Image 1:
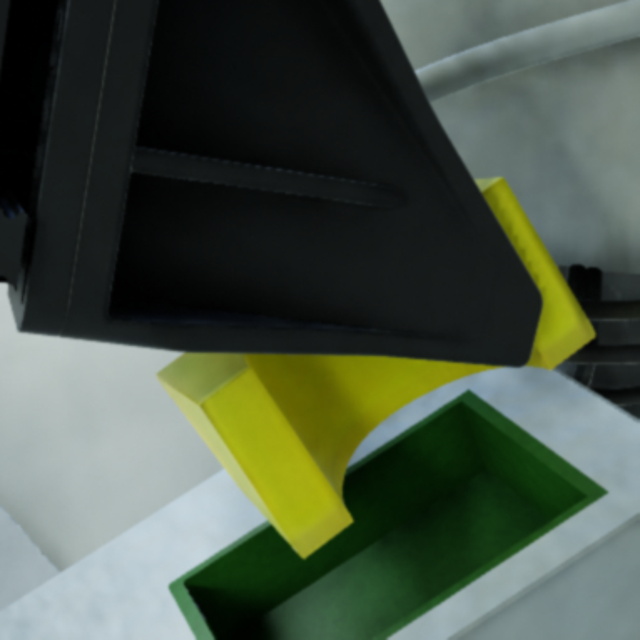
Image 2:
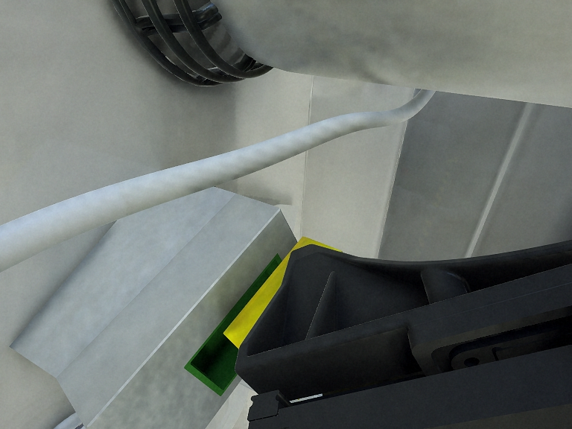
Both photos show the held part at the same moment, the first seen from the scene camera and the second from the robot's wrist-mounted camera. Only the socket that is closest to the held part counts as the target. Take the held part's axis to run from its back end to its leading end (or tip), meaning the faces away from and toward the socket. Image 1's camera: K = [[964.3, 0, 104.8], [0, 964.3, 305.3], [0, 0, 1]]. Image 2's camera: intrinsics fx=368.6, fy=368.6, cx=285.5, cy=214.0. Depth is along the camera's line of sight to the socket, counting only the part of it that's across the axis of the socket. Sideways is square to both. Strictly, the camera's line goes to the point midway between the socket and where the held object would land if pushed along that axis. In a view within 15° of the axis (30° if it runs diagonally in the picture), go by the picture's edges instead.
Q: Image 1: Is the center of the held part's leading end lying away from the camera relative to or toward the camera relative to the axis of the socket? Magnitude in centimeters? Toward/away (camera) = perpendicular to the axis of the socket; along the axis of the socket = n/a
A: 1.2 cm away

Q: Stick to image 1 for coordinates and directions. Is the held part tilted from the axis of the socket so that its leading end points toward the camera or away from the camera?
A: toward

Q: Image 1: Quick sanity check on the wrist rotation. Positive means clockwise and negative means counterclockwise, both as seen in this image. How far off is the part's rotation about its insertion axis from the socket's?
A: -2°

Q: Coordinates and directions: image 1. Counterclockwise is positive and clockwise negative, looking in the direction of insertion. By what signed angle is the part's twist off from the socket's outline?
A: +2°

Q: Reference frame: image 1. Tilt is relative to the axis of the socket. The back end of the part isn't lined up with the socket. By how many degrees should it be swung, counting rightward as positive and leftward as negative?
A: +8°

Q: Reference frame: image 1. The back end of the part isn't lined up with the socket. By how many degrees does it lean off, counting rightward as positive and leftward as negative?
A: -8°

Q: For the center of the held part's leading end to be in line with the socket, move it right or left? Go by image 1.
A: left

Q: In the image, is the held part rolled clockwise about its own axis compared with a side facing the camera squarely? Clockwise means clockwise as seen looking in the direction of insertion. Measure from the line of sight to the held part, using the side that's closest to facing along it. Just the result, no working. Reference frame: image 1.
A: no

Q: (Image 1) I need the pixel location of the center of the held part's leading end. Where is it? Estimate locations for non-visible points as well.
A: (406, 422)

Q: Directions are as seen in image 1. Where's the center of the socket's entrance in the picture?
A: (369, 542)

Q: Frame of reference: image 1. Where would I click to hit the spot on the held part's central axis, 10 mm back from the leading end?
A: (379, 378)

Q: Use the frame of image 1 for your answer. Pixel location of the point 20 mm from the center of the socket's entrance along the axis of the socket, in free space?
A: (332, 465)

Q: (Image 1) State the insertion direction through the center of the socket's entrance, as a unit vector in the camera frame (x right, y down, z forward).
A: [0.44, 0.76, 0.47]

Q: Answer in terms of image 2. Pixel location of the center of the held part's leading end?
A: (281, 300)

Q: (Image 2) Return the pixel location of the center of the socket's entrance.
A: (249, 324)

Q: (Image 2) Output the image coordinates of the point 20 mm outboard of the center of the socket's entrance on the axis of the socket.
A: (276, 342)

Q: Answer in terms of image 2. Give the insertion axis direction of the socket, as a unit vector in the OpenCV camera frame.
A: [-0.72, -0.25, 0.65]

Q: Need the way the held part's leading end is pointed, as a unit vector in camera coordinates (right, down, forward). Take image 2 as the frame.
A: [-0.56, -0.11, 0.82]

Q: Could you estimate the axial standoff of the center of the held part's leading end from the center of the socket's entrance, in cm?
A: 1.2

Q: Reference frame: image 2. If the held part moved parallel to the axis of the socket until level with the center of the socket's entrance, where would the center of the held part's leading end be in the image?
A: (264, 291)

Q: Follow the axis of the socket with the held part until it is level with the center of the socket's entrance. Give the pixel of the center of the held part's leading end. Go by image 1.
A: (425, 468)
